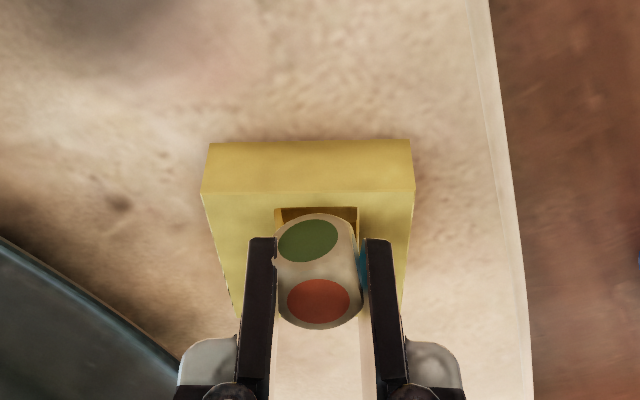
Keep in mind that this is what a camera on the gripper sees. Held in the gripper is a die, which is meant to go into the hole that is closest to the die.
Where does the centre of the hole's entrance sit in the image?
(317, 234)
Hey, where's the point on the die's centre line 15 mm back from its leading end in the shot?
(317, 283)
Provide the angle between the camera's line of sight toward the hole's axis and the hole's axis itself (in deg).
52
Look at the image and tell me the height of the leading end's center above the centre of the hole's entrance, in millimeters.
3.1
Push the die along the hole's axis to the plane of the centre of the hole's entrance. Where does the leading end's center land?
(317, 233)
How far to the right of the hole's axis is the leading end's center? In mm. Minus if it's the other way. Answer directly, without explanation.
-0.1
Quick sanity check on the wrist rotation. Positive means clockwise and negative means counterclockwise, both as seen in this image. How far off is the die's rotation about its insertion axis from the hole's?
-11°
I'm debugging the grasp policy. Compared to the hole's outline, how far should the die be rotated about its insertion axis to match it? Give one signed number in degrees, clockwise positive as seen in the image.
11°
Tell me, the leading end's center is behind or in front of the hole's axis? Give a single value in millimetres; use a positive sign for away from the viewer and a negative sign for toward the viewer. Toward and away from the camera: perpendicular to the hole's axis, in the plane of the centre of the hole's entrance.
-0.1
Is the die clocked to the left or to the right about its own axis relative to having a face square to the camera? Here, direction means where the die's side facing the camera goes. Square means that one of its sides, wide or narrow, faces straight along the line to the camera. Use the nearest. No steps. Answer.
Left
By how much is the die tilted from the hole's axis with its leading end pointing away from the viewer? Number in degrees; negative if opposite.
12
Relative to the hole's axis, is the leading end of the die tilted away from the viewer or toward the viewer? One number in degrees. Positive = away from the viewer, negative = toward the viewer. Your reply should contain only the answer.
12
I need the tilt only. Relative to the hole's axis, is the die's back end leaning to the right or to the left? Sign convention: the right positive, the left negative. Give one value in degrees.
1
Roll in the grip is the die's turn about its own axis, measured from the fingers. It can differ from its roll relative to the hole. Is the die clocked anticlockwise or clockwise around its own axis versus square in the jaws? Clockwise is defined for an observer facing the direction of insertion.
Anticlockwise
